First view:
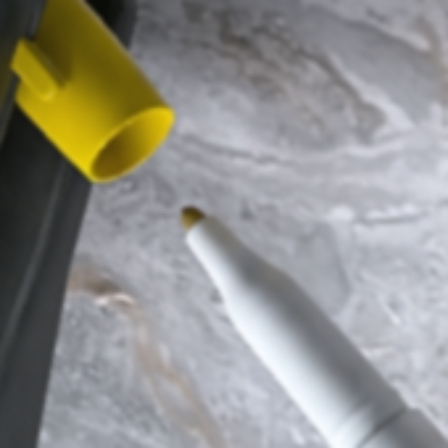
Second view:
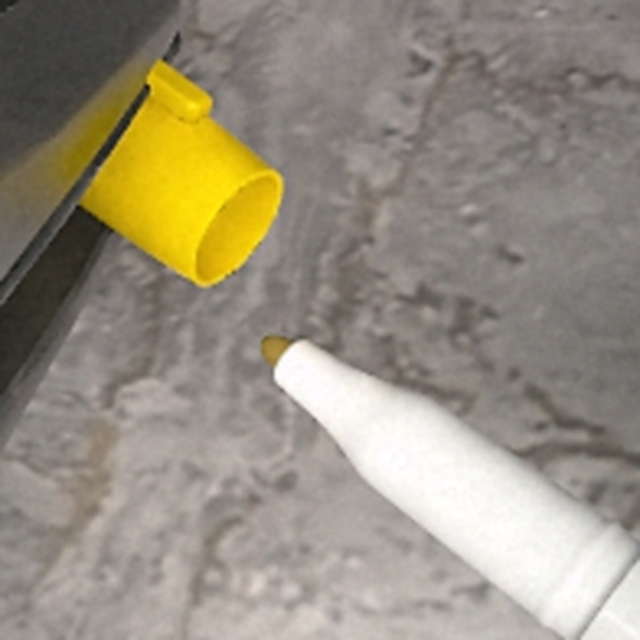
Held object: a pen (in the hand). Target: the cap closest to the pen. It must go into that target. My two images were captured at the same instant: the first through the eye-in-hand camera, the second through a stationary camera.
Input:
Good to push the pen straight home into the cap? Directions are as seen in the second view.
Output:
Not yet. Move the pen 6 mm toward the top of the picture and 2 mm nearer to the camera. Then push it straight in.
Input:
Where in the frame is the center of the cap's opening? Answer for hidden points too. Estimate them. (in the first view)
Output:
(132, 144)
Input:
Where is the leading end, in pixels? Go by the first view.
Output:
(183, 208)
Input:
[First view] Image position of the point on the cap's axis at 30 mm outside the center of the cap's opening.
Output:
(322, 362)
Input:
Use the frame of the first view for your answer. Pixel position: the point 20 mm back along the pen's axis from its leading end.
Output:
(305, 350)
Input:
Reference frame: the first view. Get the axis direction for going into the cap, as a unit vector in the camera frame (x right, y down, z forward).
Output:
[-0.66, -0.74, 0.16]
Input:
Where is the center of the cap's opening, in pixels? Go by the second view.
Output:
(238, 229)
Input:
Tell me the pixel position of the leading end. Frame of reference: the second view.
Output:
(262, 339)
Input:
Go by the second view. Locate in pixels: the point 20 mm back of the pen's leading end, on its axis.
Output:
(469, 492)
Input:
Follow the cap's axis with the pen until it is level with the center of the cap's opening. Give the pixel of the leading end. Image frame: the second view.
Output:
(202, 294)
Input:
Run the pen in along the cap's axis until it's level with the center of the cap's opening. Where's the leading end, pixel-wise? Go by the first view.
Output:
(145, 164)
